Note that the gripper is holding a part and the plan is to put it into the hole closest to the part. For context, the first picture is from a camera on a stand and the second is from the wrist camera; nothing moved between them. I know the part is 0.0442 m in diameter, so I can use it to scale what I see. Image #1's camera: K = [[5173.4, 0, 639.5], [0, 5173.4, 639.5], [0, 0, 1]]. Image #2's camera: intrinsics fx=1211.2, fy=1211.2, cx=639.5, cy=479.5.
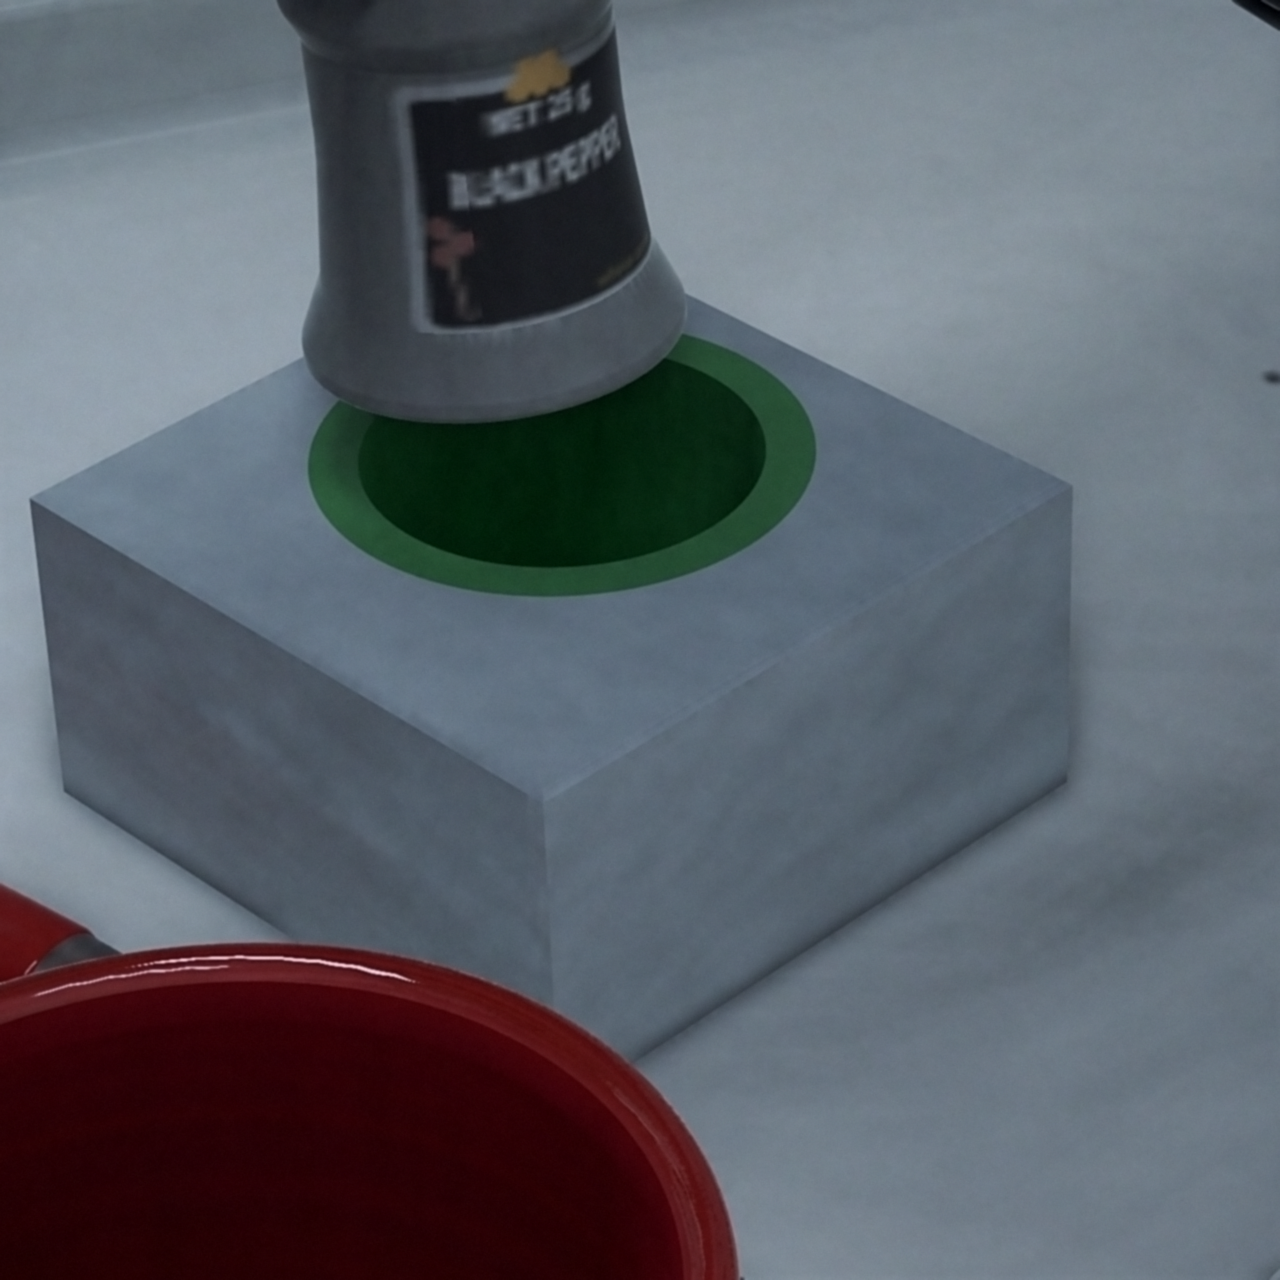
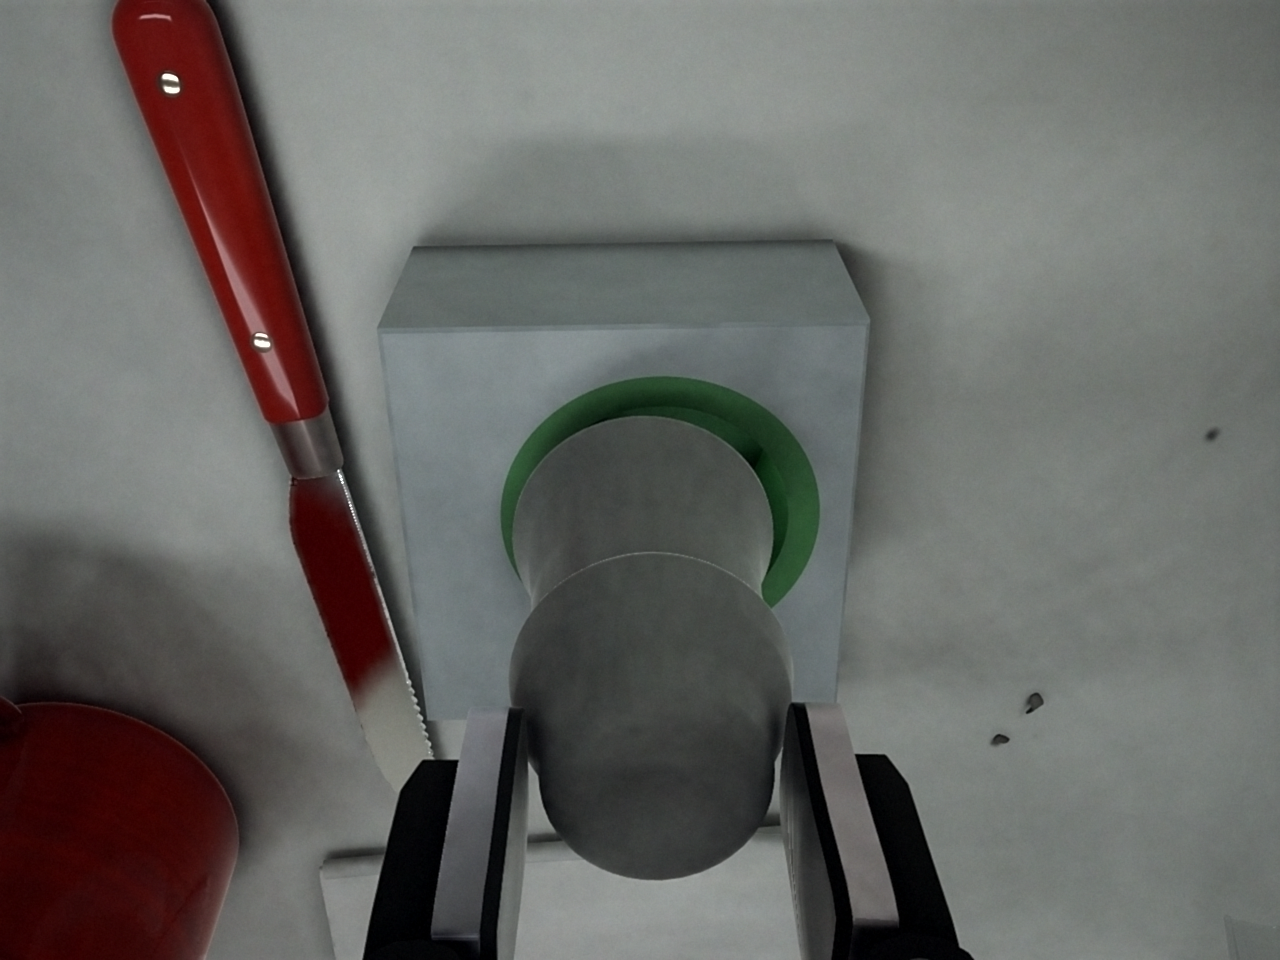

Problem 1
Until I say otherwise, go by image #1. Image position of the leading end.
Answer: (495, 335)
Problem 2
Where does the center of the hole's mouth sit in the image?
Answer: (561, 453)
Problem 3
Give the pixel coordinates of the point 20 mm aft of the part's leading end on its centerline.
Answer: (476, 177)
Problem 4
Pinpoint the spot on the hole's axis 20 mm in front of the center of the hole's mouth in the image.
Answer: (554, 305)
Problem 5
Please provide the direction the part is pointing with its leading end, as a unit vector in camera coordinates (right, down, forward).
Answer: [0.10, 0.86, 0.50]
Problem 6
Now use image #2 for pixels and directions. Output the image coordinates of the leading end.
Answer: (642, 534)
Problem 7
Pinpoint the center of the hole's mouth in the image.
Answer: (660, 521)
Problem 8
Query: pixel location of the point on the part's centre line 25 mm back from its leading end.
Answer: (647, 607)
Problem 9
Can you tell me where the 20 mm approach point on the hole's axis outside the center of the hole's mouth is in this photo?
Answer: (663, 583)
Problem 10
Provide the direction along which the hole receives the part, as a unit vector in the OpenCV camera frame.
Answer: [-0.02, -0.50, 0.87]
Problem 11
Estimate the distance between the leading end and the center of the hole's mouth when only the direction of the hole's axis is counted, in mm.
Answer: 14.8
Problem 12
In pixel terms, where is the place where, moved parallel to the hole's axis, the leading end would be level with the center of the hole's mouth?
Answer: (641, 491)
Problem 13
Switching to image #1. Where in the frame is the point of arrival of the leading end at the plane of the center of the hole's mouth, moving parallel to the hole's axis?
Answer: (501, 444)
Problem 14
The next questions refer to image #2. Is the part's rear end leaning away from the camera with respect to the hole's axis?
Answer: no
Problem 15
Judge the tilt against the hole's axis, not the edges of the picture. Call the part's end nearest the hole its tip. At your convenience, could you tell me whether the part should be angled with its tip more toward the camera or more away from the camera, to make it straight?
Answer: Toward
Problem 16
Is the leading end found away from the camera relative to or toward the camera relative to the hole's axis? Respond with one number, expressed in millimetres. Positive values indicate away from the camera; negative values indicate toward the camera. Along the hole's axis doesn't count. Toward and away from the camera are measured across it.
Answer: -6.7
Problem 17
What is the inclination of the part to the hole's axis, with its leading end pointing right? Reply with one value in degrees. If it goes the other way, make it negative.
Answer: -1
